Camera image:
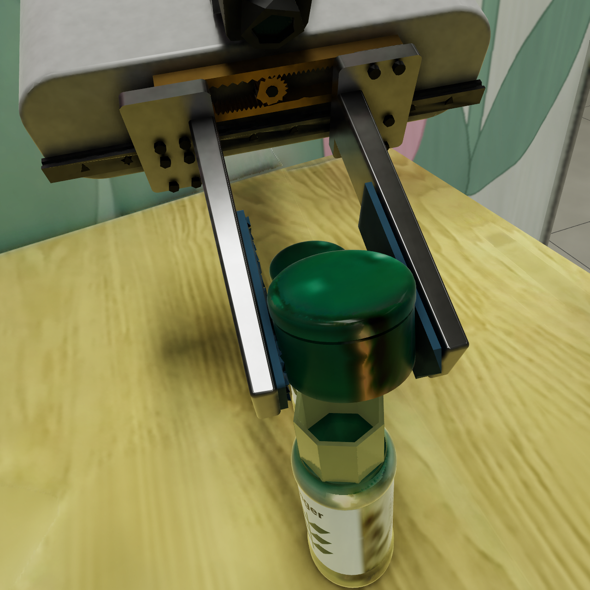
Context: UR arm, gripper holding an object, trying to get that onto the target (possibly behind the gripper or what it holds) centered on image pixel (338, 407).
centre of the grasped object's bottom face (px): [347, 357]
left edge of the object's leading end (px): [282, 363]
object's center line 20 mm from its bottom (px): [340, 291]
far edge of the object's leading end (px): [344, 319]
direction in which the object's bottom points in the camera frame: [0.14, 0.85, 0.51]
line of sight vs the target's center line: 36.9°
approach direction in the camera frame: [0.11, 0.76, 0.64]
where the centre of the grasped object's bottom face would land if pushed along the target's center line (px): [351, 419]
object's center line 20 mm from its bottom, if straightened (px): [343, 299]
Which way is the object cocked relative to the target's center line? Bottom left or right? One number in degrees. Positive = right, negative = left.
2.0
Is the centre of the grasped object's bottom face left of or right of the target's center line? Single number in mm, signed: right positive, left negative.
3.5
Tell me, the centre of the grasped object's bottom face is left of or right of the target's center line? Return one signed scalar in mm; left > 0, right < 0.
-3.5
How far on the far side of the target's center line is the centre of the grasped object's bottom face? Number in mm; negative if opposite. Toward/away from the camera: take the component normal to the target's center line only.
-4.7
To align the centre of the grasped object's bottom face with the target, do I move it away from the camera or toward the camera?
away
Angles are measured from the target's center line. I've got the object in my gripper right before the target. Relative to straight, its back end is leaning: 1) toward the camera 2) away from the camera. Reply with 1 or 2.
2
